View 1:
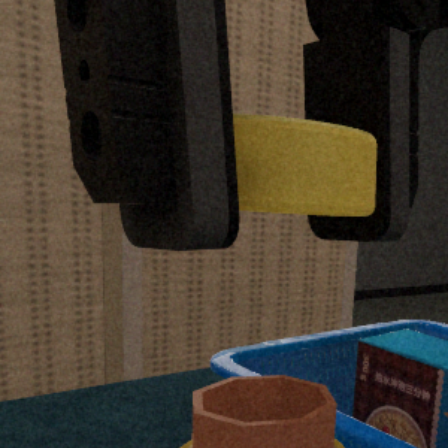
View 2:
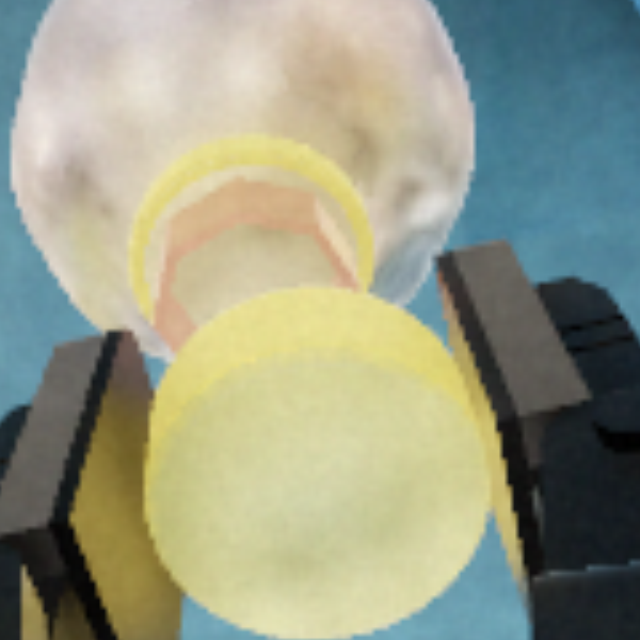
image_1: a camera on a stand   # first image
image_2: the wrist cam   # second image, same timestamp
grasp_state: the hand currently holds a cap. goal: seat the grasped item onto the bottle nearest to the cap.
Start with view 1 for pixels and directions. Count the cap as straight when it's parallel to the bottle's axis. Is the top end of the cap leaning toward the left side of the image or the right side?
Left side

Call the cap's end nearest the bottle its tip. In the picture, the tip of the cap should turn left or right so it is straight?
left

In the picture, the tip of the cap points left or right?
right

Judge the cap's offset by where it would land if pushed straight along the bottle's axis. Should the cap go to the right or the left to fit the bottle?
It should go to the left.

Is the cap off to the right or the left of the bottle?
It's off to the right.

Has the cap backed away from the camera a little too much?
Yes

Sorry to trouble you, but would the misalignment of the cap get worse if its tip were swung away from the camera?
No
